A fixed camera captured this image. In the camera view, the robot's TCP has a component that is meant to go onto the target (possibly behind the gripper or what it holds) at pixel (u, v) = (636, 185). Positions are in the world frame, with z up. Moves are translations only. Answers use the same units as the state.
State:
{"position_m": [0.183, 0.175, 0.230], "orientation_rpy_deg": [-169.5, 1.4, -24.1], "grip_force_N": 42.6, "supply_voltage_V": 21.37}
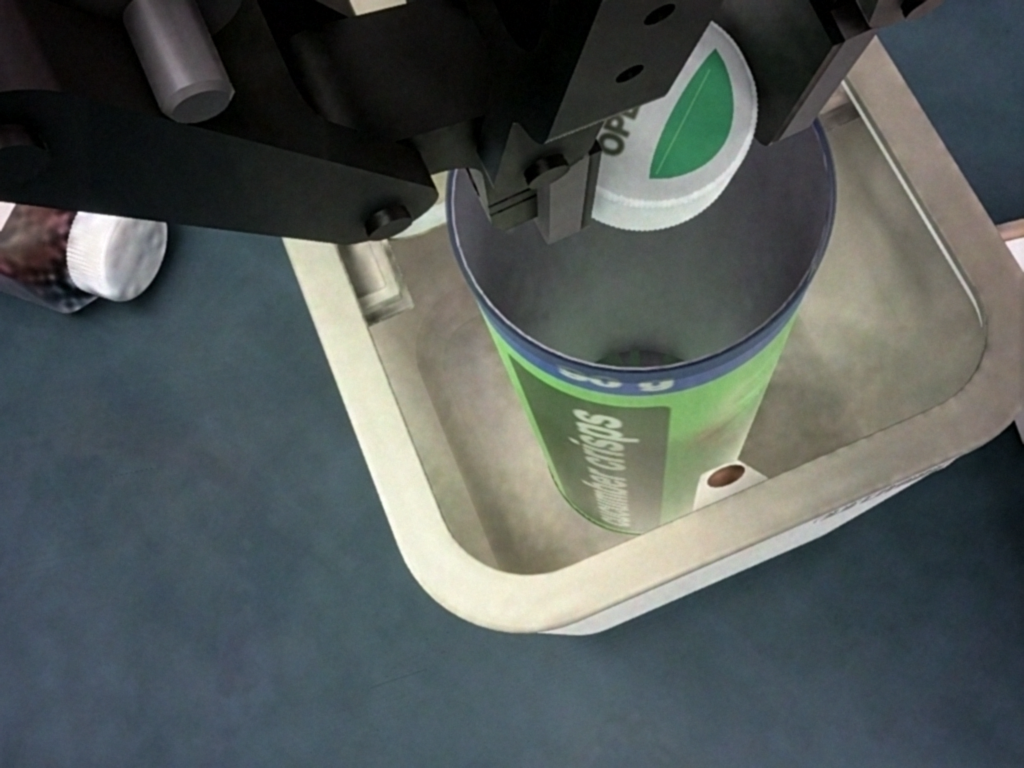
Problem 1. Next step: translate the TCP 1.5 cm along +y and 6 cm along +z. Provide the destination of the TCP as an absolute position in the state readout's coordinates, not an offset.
[0.183, 0.190, 0.290]
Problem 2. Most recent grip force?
42.6 N
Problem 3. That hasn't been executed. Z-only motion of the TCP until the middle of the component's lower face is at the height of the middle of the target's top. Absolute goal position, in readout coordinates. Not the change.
[0.183, 0.175, 0.212]
